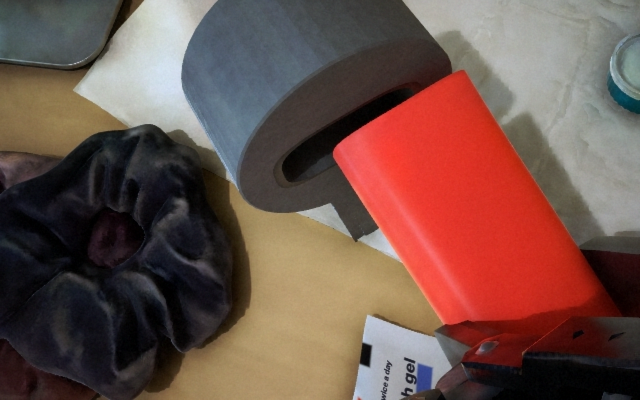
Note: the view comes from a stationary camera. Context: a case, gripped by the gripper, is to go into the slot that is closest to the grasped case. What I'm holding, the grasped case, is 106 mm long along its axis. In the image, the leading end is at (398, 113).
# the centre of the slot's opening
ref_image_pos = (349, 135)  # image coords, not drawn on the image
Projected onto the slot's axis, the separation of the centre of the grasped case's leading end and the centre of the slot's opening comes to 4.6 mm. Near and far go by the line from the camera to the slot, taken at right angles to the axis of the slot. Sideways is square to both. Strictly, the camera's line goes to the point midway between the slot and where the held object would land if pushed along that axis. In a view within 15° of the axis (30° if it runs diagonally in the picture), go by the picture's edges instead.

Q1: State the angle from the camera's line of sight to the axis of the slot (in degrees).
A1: 61°
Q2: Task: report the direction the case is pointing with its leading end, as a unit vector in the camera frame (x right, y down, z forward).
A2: [-0.50, -0.83, 0.23]
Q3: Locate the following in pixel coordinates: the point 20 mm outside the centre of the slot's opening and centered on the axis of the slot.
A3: (386, 189)
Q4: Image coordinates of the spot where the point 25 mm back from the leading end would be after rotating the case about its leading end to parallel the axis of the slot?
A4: (449, 182)
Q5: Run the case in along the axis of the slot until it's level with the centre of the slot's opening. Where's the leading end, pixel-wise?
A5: (389, 101)
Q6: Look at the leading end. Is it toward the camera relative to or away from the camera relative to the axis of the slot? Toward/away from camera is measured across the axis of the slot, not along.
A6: Toward
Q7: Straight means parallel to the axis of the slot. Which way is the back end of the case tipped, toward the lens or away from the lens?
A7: Away from the lens
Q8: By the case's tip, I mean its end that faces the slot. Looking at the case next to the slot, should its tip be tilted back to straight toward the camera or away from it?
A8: Its tip should be tilted back away from the camera.
